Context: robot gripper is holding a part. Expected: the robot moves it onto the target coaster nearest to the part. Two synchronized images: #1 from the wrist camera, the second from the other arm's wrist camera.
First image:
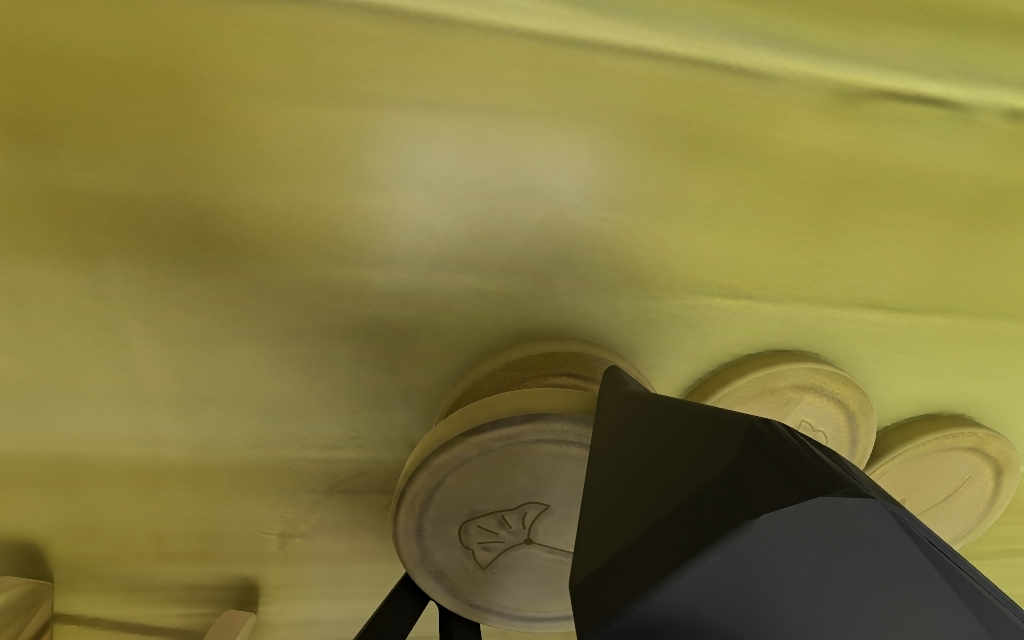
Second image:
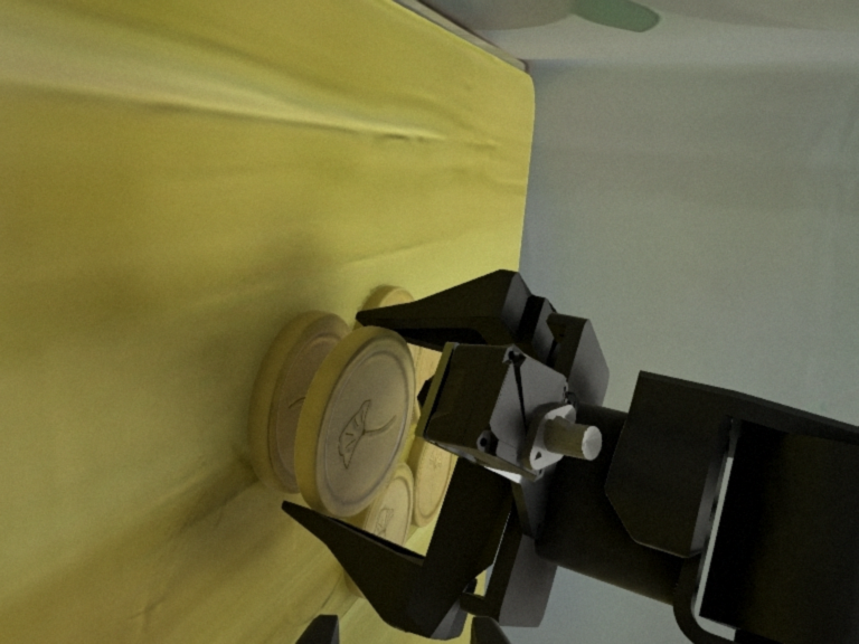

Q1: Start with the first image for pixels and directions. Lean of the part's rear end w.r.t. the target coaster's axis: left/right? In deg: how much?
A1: left, 5.8 degrees

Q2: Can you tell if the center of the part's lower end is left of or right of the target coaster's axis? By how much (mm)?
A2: left, 6.5 mm

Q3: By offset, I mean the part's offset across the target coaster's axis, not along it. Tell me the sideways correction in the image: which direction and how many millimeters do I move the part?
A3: Right, 6.5 mm

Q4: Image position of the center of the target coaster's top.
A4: [552, 456]

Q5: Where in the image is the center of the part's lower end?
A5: [542, 508]

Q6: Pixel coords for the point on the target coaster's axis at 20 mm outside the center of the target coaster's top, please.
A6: [566, 506]

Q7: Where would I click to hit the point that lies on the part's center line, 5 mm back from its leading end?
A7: [543, 524]

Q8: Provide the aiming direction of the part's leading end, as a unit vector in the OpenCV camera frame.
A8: [0.01, -0.37, 0.93]

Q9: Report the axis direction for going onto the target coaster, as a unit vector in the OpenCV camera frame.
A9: [-0.09, -0.36, 0.93]

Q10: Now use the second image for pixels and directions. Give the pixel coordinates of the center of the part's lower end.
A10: [352, 418]

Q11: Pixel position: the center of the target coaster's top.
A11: [317, 402]

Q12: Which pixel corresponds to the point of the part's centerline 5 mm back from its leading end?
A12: [362, 421]

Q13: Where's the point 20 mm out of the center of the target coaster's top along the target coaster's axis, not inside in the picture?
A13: [359, 412]

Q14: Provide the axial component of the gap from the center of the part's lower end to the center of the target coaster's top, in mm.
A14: 20.0 mm

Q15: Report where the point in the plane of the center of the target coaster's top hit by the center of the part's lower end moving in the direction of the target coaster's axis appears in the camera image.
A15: [310, 409]

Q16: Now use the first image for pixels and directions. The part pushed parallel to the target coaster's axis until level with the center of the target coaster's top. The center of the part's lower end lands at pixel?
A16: [532, 458]

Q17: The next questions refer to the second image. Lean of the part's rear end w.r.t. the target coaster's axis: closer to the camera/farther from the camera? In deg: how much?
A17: closer, 4.8 degrees
